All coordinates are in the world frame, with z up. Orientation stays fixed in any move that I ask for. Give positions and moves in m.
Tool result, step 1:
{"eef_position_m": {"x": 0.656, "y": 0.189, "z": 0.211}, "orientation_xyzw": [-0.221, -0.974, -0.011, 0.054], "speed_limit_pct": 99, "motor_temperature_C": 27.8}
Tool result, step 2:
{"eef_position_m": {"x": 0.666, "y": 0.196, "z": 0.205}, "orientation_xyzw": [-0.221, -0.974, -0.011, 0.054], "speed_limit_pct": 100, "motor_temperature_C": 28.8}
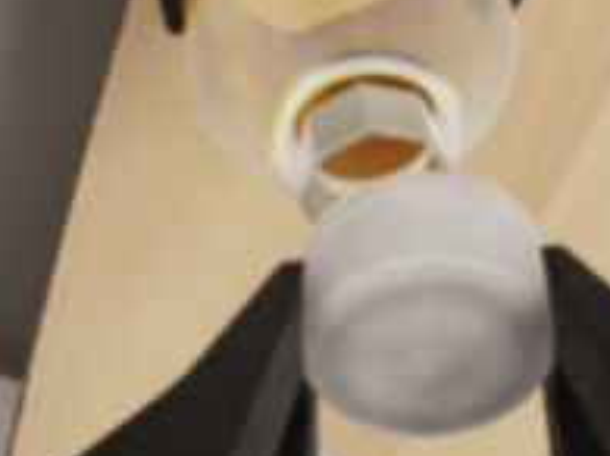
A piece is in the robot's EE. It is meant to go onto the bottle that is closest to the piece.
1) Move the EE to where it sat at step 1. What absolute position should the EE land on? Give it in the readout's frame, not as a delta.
{"x": 0.656, "y": 0.189, "z": 0.211}
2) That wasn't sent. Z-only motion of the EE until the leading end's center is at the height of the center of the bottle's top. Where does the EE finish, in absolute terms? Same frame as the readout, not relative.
{"x": 0.666, "y": 0.196, "z": 0.180}
